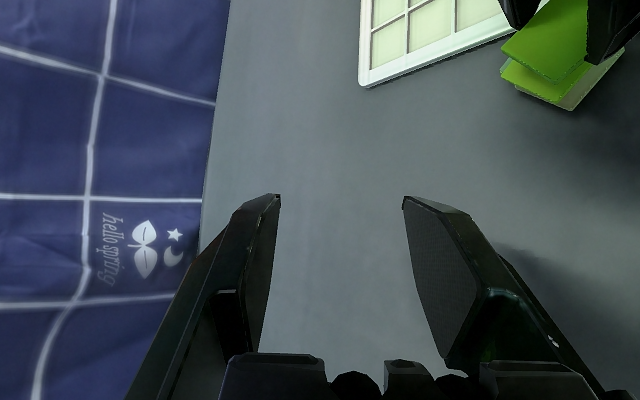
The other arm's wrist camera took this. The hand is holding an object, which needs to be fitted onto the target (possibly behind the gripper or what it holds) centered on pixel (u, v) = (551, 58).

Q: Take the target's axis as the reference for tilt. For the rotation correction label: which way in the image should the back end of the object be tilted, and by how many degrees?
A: Left, 8°
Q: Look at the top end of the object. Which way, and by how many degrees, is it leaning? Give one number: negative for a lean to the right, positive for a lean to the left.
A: -8°
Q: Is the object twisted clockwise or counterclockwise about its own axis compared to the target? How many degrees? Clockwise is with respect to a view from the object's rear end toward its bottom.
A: Clockwise, 7°
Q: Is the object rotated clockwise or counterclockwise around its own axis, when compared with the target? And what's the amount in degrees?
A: Clockwise, 7°
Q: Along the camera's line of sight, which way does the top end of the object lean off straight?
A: Away from the camera
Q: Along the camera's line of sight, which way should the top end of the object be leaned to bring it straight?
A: Toward the camera
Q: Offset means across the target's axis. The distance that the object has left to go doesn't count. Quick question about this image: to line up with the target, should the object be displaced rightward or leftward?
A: It should be displaced leftward.
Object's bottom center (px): (560, 37)
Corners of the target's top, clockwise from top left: (547, 14), (617, 34), (555, 103), (499, 76)
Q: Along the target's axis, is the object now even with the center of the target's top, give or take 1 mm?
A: No
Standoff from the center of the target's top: 13.1 mm
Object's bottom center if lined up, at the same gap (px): (542, 44)
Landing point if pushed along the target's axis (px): (568, 52)
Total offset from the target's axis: 5.3 mm
